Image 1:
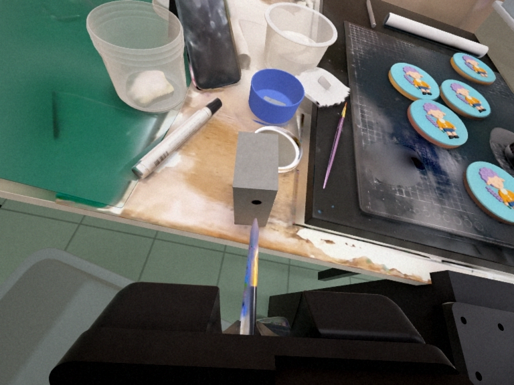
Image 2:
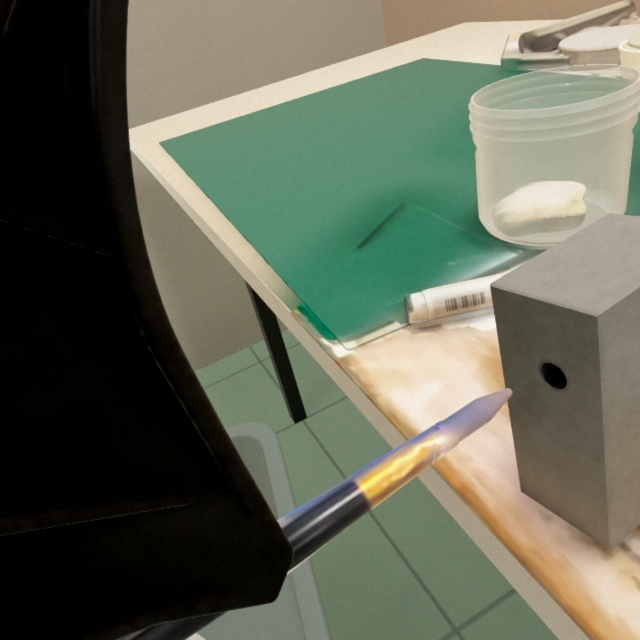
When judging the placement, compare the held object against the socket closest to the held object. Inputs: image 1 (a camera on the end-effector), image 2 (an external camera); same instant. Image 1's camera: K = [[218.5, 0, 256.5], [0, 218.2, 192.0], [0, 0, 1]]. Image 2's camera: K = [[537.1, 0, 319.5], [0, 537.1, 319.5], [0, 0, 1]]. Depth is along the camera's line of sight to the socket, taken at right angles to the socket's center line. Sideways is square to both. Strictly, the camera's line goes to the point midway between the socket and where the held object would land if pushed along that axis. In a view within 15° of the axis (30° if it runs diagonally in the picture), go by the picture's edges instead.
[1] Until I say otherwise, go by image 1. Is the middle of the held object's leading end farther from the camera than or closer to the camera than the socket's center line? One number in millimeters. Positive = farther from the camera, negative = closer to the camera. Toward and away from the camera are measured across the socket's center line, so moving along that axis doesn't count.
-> -4.6
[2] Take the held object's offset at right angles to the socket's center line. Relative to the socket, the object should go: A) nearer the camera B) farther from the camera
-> B
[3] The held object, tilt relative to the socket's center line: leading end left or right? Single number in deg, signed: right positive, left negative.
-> 1.2
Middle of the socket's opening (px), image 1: (256, 202)
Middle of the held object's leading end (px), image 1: (255, 218)
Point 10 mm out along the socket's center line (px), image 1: (255, 213)
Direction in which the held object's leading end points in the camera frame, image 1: [0.06, -0.88, 0.46]
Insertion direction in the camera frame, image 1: [0.04, -0.88, 0.47]
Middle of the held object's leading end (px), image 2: (509, 391)
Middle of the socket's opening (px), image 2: (553, 376)
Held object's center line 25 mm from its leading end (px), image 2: (438, 439)
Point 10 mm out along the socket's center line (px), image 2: (529, 393)
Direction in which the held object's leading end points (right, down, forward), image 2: [0.83, -0.44, 0.33]
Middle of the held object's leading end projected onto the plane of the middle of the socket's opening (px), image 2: (551, 362)
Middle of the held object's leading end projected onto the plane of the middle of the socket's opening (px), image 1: (256, 200)
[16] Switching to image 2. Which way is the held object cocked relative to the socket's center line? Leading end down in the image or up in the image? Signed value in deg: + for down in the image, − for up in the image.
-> 0.6
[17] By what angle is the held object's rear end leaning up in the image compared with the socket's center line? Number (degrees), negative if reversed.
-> 0.6
